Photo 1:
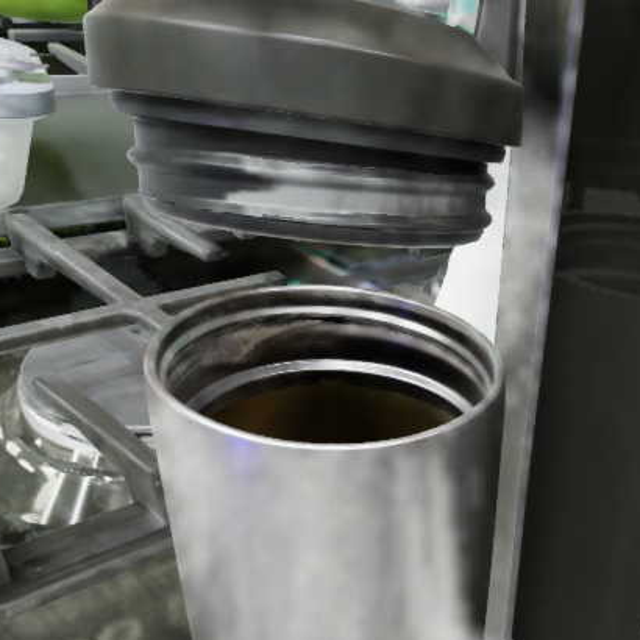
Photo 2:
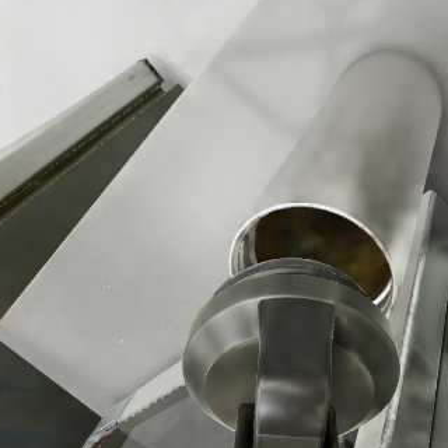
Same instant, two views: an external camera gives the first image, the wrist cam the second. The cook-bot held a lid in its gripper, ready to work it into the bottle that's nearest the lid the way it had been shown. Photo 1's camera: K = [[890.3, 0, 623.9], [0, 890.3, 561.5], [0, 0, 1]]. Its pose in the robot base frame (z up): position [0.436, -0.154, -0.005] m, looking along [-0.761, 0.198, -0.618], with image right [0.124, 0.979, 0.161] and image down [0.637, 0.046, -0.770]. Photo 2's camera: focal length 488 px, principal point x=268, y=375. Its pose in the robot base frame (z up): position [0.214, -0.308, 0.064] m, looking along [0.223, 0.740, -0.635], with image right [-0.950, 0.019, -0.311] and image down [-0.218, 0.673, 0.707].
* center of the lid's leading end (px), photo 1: x=322, y=226
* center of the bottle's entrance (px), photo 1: x=332, y=355
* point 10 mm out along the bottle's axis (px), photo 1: x=330, y=312
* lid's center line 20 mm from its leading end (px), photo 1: x=320, y=113
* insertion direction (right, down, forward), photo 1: [-0.16, 0.77, 0.62]
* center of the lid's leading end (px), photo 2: x=291, y=324
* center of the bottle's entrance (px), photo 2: x=308, y=283
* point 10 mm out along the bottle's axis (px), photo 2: x=302, y=298
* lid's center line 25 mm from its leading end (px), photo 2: x=289, y=371
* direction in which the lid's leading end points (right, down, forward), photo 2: [0.06, -0.74, 0.67]
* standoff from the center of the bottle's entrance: 28 mm
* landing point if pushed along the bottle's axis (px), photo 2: x=310, y=282
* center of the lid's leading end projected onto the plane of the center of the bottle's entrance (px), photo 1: x=328, y=354

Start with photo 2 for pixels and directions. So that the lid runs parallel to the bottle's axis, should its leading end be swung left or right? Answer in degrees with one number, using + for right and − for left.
14

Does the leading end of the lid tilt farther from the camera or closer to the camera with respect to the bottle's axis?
farther

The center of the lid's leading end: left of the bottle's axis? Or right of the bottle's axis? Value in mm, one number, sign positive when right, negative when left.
0
